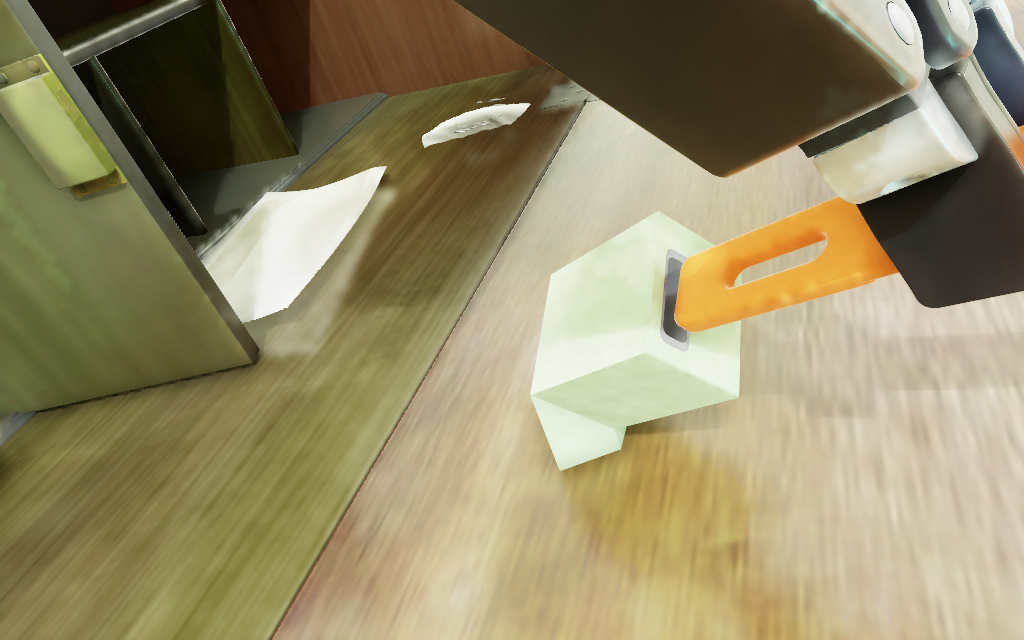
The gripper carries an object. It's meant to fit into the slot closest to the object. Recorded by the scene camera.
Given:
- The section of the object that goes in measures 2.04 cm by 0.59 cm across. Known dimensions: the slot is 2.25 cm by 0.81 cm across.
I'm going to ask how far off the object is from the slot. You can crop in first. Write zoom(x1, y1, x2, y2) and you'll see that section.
zoom(610, 120, 920, 430)
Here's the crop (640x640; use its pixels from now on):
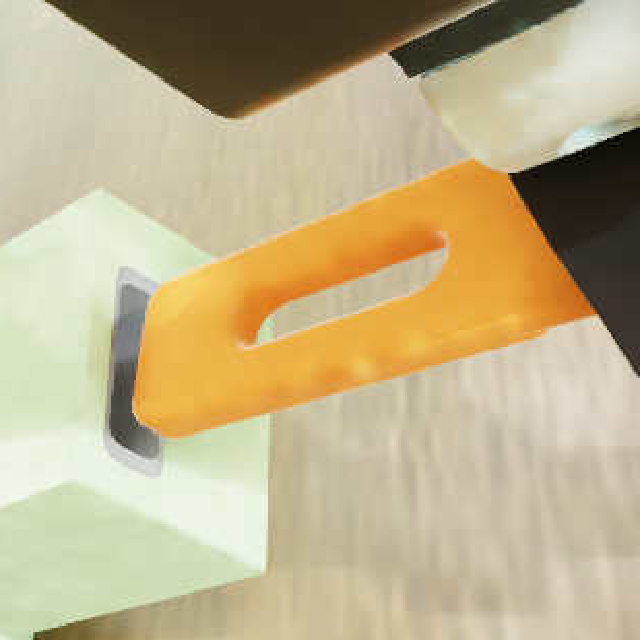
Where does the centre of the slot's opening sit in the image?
(139, 369)
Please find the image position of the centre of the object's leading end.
(150, 365)
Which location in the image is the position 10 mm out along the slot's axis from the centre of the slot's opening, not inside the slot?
(202, 342)
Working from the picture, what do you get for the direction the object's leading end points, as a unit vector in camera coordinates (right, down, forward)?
[-0.55, 0.24, 0.80]
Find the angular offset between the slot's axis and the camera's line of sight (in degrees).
51
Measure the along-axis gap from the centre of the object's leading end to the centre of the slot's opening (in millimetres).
1.6
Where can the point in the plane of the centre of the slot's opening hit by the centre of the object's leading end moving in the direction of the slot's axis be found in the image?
(140, 369)
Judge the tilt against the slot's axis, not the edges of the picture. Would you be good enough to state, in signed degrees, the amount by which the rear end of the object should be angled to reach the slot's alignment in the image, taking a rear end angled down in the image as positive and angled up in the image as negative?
-3°
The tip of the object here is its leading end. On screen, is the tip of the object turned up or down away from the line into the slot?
up
